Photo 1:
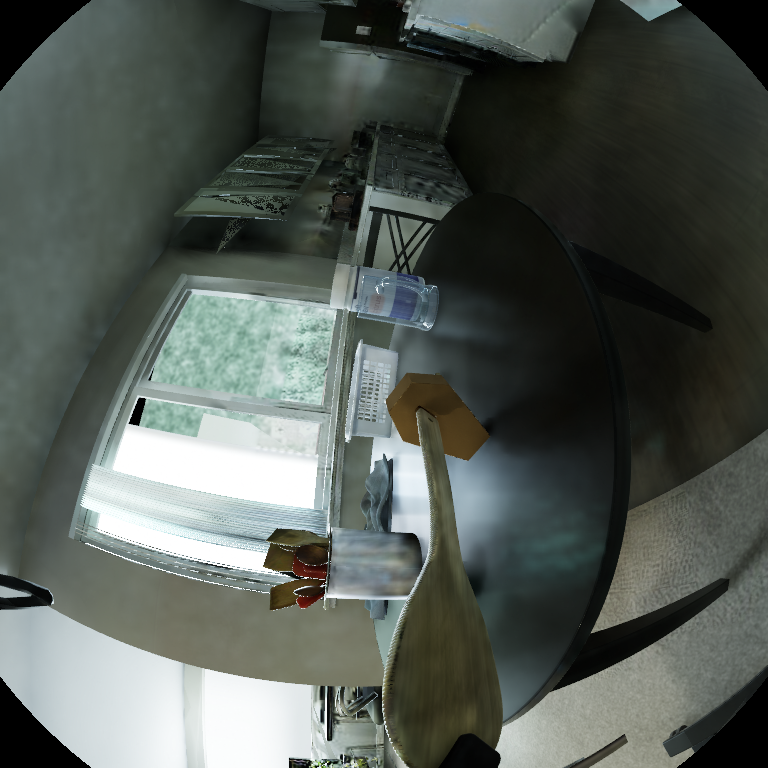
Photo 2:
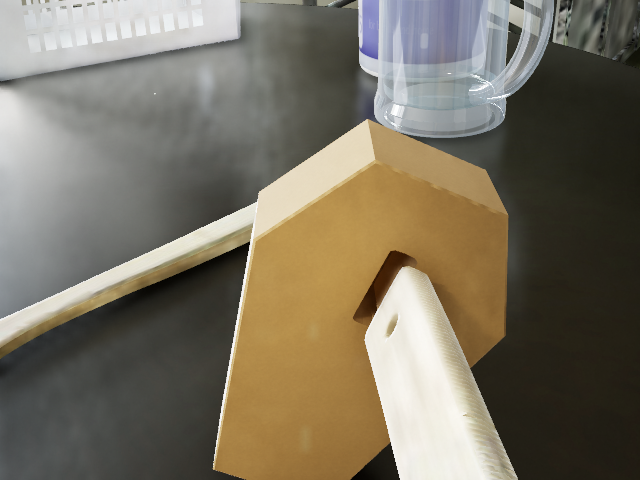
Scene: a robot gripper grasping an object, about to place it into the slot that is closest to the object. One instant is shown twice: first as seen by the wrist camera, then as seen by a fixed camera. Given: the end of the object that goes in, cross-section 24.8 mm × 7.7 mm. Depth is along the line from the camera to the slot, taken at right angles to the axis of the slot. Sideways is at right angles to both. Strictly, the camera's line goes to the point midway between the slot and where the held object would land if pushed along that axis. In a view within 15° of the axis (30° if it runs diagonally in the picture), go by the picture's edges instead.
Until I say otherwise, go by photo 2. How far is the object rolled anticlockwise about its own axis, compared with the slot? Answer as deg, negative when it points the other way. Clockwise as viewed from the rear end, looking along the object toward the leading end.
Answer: -2

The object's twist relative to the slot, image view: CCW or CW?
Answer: CW

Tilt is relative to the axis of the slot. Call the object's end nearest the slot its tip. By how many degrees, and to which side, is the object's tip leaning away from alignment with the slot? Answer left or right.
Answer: 3 degrees, left

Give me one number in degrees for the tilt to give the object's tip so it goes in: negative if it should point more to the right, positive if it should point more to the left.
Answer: -3°

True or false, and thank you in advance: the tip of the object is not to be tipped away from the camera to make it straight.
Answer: True

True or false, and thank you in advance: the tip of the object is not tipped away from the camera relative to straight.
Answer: False

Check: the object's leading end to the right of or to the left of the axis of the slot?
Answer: right

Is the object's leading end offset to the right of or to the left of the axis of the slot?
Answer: right

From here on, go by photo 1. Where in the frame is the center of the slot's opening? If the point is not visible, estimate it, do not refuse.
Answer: (425, 414)

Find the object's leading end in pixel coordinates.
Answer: (427, 415)

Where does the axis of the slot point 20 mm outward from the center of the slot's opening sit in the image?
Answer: (430, 423)

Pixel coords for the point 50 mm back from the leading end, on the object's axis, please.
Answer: (429, 438)

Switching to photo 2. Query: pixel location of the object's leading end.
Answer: (394, 304)

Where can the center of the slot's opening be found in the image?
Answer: (384, 290)

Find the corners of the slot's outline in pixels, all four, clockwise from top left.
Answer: (391, 248), (419, 259), (377, 330), (350, 320)

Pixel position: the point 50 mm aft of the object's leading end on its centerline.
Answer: (423, 399)

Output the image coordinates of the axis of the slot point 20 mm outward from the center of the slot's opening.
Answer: (391, 333)

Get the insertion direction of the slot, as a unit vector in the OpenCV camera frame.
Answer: [-0.01, -0.49, 0.87]

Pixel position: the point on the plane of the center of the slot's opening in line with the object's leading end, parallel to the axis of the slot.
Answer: (391, 287)

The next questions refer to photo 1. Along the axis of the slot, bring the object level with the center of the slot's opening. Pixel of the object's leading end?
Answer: (425, 412)
